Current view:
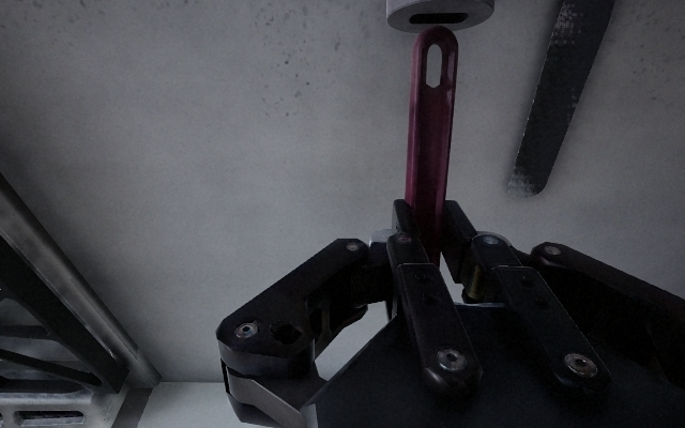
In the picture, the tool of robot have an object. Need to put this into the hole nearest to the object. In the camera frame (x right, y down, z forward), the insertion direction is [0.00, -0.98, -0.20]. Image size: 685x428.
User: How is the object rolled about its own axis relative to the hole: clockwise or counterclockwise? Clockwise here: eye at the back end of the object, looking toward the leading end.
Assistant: Clockwise
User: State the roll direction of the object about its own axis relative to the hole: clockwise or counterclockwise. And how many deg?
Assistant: 10° clockwise
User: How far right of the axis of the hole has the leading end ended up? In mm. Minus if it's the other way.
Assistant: -0.5
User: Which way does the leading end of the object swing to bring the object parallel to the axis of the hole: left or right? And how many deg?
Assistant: 1° left
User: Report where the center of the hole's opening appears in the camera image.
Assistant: (438, 18)
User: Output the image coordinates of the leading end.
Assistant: (436, 26)
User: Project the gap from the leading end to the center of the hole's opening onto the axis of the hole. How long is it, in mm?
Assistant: 2.3 mm
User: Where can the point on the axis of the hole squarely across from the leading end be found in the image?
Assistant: (437, 24)
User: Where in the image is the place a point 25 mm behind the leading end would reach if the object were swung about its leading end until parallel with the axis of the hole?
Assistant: (433, 88)
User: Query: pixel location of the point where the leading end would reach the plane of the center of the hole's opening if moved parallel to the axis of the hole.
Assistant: (436, 20)
